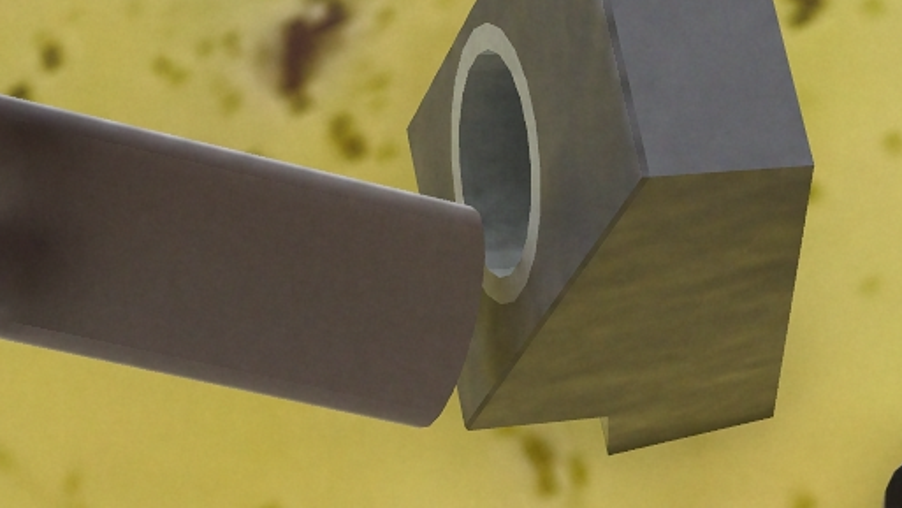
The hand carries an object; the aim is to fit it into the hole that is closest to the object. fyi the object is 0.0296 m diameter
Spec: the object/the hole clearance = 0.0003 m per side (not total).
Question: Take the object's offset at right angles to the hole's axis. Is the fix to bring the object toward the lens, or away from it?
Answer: Away from the lens, 1.3 mm.

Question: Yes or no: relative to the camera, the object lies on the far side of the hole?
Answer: No

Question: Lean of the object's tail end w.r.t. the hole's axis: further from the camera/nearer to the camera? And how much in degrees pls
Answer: Further, 1°

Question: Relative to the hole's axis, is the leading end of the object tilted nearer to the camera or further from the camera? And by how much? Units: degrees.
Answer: Nearer, 1°

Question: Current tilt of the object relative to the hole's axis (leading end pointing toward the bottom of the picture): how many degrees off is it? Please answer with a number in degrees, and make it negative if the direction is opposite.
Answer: 17

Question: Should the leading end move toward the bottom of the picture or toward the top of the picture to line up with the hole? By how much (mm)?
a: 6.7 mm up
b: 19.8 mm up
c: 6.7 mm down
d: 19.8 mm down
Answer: b

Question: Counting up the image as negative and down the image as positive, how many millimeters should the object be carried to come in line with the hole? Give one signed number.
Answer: -19.8 mm
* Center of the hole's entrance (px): (493, 163)
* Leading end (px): (445, 317)
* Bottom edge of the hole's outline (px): (502, 278)
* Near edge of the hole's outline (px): (530, 158)
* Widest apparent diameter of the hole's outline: 226 px
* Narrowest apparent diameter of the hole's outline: 70 px
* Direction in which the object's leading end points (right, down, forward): [0.92, 0.23, 0.31]
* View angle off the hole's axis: 72°
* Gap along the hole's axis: 8.7 mm
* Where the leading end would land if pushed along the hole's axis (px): (508, 311)
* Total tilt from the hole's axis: 17°
